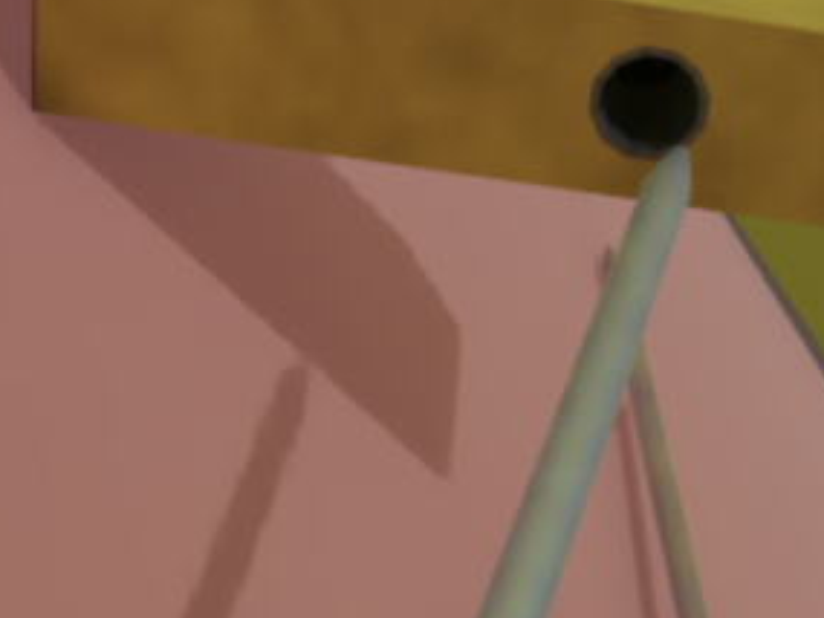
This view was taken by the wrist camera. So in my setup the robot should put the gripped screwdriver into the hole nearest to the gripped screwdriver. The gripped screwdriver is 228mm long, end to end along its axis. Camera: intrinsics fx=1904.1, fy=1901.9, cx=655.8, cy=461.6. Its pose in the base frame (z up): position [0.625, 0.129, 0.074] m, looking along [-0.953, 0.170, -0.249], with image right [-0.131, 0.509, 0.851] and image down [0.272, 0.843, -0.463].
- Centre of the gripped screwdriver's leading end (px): (680, 153)
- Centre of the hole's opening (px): (649, 104)
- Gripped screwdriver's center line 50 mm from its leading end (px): (562, 477)
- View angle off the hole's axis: 22°
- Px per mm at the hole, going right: 11.2
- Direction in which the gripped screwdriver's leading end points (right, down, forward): [0.17, -0.57, 0.81]
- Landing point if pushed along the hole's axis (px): (677, 136)
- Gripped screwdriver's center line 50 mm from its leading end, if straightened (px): (721, 452)

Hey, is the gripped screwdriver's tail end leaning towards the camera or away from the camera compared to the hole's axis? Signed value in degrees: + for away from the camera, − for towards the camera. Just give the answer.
1

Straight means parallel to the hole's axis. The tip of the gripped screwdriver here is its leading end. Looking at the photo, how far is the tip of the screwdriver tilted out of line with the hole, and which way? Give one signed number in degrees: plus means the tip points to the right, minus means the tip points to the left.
12°

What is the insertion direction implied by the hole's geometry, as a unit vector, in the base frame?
[-0.94, -0.33, 0.00]

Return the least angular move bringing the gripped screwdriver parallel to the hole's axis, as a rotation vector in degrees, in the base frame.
[4, -11, 4]

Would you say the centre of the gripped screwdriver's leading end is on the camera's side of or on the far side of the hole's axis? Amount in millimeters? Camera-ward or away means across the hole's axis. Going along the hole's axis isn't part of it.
Far side, 3.3 mm

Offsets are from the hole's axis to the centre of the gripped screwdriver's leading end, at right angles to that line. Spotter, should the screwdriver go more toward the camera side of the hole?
Yes

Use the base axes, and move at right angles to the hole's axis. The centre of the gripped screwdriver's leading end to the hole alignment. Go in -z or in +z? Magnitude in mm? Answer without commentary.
-z, 0.5 mm

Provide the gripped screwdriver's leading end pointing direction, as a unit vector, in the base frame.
[-0.94, -0.26, 0.21]
